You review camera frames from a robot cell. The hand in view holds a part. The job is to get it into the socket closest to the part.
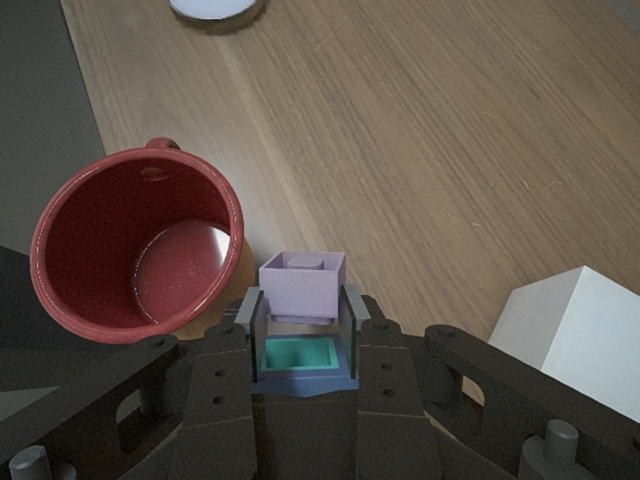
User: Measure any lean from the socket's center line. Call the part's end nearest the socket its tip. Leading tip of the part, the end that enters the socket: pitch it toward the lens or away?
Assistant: Toward the lens

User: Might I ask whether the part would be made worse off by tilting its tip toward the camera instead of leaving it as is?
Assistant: No

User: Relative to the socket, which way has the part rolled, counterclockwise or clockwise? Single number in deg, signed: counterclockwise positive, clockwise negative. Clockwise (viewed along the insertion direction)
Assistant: -12.0

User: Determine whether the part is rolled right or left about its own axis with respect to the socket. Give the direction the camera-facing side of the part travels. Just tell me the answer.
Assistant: left

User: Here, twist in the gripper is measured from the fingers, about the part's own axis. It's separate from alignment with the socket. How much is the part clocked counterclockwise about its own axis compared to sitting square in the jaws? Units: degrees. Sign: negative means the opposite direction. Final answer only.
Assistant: -12.7

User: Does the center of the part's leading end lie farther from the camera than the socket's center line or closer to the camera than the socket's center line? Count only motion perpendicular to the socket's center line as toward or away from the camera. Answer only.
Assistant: closer

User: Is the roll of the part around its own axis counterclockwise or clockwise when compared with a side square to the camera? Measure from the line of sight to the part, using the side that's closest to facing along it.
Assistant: clockwise

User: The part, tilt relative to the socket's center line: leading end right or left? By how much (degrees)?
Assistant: left, 0.1°

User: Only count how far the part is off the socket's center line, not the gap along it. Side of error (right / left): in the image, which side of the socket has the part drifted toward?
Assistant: Right

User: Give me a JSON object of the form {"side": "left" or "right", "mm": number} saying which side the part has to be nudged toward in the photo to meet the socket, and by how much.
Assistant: {"side": "left", "mm": 6}

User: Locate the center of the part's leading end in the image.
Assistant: (307, 311)

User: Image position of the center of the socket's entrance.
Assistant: (295, 352)

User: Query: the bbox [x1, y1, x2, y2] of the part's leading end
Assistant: [269, 299, 339, 326]

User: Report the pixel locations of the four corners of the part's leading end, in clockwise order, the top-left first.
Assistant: (285, 299), (339, 301), (332, 326), (269, 322)

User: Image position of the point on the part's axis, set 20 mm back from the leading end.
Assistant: (306, 268)

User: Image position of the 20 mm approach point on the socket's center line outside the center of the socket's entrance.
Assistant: (294, 311)

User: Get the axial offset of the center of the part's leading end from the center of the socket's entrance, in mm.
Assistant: 23 mm

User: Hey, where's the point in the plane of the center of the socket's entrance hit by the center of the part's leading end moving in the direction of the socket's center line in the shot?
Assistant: (308, 362)
